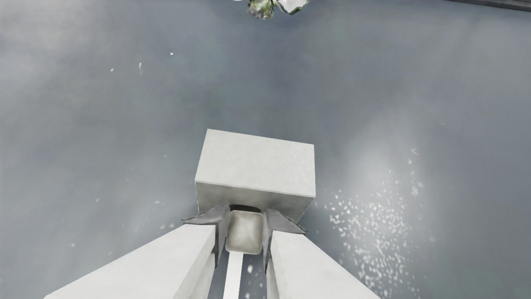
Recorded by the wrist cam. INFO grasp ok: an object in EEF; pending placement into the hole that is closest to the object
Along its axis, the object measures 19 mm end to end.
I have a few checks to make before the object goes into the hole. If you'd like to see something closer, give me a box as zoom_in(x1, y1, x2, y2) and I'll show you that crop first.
zoom_in(180, 190, 280, 290)
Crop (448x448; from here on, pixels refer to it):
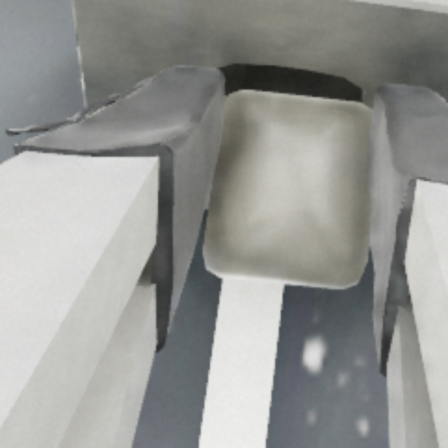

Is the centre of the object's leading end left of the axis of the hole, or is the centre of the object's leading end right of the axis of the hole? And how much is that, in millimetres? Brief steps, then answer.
Leading end at [300, 101], hole at [285, 89]
Gap along the axis ≈ 1.4 mm
Pushed straight in, it lands at [302, 90]
Its miss has a component of 16.7 px right
Scale that way ≈ 8.82 px/mm
Offset = 16.7 / 8.82 = 1.9 mm
Answer: right, 1.9 mm

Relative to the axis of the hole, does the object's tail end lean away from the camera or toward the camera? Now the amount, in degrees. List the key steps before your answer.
Leading end at [300, 101]
10 mm back along its center line: [291, 190]
If it were straight, that would be at [290, 189]
The difference has a component of 1.5 px away from the camera
At about 3.04 px/mm, that's 1.5 / 3.04 = 0.5 mm
Its tail end leans asin(0.5 / 10) = 3° that way, so its leading end points toward the camera
Answer: away, 3°

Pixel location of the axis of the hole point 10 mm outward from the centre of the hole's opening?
[274, 175]

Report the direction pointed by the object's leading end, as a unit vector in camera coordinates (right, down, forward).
[0.06, -0.84, 0.54]
